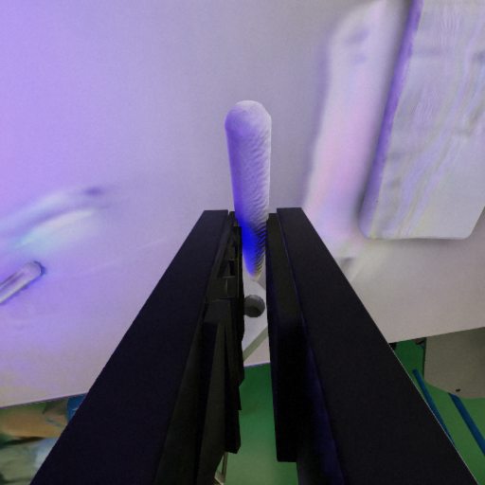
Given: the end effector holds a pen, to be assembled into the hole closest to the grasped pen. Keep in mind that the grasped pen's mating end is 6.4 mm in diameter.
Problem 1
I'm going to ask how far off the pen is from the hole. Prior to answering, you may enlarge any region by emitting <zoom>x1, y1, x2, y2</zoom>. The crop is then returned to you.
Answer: <zoom>170, 220, 300, 350</zoom>
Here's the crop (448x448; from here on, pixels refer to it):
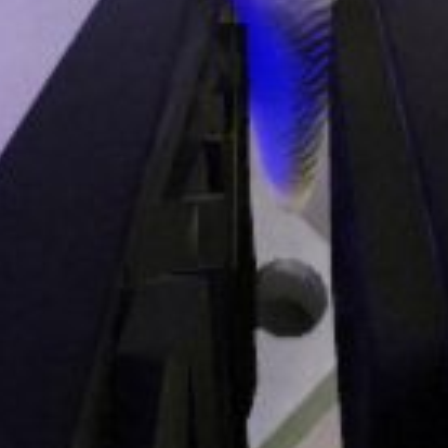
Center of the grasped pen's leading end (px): (292, 201)
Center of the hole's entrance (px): (287, 297)
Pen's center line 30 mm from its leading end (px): (285, 24)
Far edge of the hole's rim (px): (293, 258)
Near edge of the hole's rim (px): (280, 338)
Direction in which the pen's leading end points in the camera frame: [0.05, 0.54, 0.84]
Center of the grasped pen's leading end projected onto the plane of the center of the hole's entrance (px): (283, 255)
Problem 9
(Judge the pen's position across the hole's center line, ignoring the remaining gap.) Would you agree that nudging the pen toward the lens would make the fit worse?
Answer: No
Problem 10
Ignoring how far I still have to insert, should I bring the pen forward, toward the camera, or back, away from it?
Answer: I should bring it forward.
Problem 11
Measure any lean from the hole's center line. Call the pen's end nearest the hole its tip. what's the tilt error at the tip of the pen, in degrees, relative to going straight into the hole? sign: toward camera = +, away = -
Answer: +3.9°
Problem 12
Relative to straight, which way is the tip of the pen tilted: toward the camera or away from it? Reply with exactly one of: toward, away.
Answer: toward
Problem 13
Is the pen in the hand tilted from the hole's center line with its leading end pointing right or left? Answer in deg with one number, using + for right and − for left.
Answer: 5.0
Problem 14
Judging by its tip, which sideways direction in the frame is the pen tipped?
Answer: Right
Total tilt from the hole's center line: 6.3°
